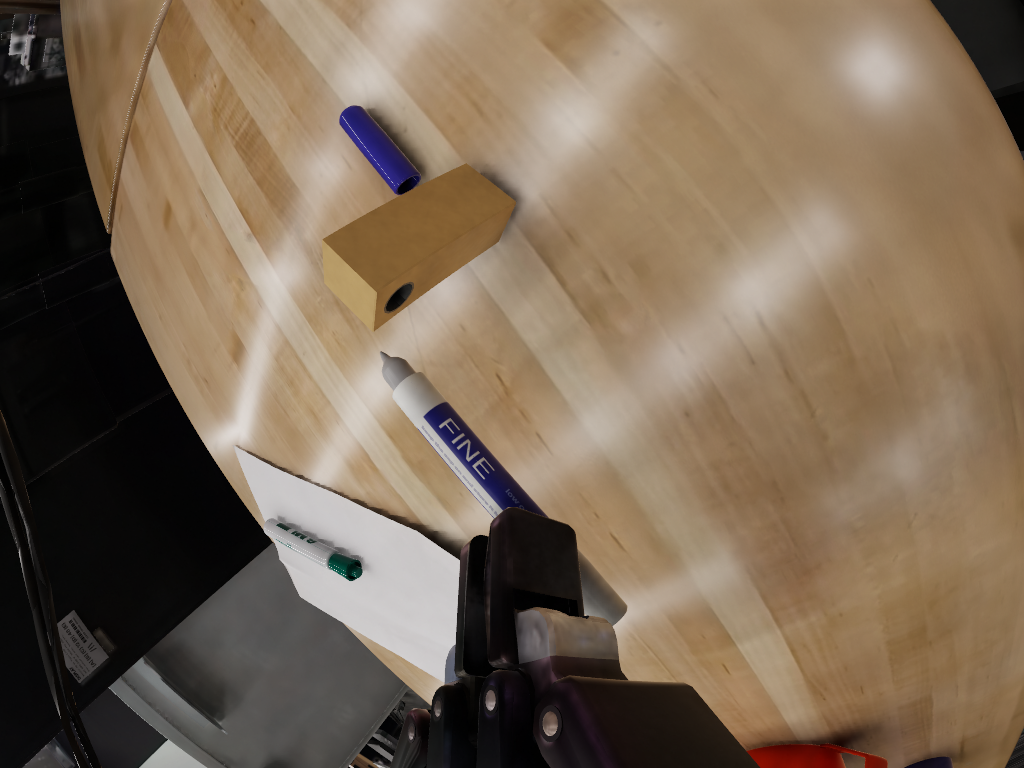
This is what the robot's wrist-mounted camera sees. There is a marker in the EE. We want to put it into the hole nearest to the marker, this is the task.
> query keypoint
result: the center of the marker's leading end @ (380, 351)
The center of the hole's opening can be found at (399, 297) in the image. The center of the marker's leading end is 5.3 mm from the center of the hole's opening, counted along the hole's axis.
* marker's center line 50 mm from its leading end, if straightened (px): (499, 466)
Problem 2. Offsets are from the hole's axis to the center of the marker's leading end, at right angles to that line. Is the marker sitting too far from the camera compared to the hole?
Yes
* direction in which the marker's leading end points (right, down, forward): [-0.66, -0.71, 0.25]
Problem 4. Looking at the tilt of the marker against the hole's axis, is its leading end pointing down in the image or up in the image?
up
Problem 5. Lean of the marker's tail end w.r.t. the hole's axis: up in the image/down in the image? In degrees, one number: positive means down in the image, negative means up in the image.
5
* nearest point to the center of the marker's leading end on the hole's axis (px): (411, 309)
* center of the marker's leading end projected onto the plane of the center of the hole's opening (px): (369, 340)
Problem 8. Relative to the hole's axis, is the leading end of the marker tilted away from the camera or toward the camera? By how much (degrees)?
away, 11°
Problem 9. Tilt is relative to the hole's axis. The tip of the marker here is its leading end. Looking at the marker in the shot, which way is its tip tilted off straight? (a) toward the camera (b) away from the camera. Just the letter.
b
